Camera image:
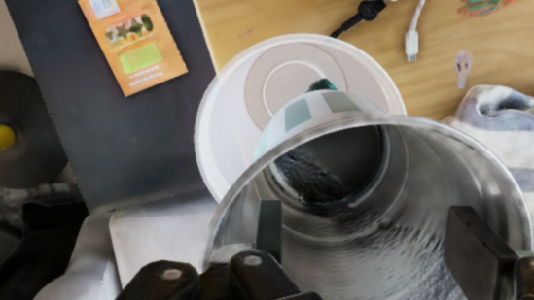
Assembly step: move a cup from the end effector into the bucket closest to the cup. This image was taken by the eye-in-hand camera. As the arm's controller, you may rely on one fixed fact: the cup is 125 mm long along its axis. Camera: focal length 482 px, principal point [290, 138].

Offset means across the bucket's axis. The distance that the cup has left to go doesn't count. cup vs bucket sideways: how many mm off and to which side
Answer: 11.0 mm, right

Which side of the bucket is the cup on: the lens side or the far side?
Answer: the far side
